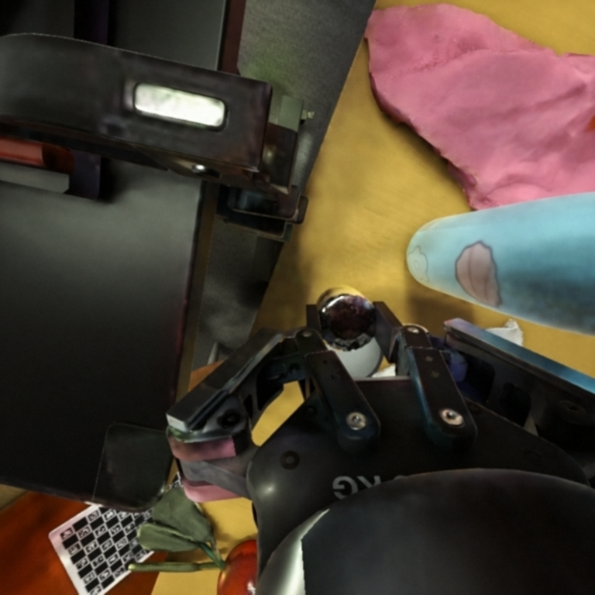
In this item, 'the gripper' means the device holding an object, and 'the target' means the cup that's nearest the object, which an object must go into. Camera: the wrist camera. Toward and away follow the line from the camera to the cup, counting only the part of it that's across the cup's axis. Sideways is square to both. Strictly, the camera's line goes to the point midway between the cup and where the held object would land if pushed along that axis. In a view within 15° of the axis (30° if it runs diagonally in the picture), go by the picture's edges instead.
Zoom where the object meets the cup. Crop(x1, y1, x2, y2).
crop(190, 130, 460, 400)
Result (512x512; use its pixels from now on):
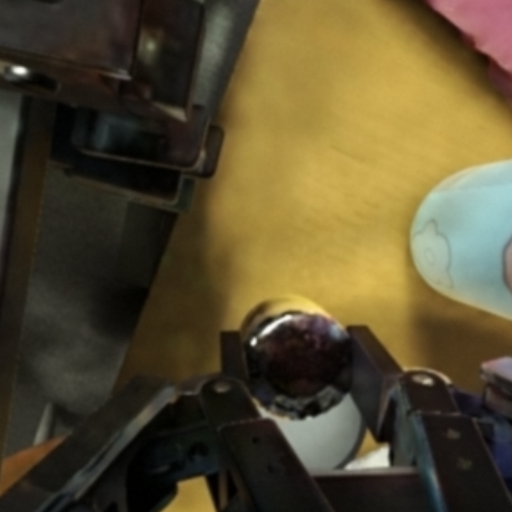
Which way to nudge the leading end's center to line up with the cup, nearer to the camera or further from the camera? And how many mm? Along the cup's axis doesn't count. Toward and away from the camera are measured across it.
33.9 mm further
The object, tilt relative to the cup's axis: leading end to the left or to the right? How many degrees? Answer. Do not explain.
0°
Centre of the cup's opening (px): (296, 421)
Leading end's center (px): (286, 343)
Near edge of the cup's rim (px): (271, 364)
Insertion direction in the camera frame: [0.03, -0.20, 0.98]
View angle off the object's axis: 17°
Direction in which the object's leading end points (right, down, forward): [0.03, -0.21, 0.98]
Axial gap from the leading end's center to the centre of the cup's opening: 7.2 mm
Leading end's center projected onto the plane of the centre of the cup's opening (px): (283, 338)
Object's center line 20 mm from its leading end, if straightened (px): (293, 358)
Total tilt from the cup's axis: 1°
